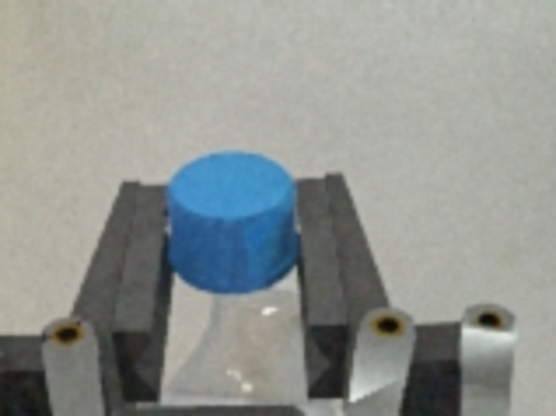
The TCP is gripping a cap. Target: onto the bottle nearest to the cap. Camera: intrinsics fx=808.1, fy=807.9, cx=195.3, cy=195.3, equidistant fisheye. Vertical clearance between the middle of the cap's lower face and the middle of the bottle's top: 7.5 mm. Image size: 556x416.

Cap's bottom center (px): [234, 251]
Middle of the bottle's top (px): [265, 292]
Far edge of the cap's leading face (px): [236, 212]
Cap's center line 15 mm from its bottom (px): [231, 203]
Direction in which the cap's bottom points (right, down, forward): [0.07, 0.82, 0.57]
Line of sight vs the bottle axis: 70°
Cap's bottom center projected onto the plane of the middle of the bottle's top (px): [230, 279]
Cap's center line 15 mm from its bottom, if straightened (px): [240, 194]

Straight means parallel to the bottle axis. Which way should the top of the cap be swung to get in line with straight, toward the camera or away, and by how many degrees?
Away from the camera, 22°

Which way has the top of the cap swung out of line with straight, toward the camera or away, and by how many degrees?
Toward the camera, 22°

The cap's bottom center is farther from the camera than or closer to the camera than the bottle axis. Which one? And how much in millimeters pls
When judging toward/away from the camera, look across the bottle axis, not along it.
Unclear from this view: somewhere between 4.0 mm farther and 15.0 mm farther. A closer look or another angle would help.

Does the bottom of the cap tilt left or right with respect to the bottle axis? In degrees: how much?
7° right

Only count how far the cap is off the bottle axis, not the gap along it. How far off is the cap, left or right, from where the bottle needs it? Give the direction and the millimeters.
8.9 mm left

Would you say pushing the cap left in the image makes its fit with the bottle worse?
Yes
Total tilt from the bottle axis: 23°
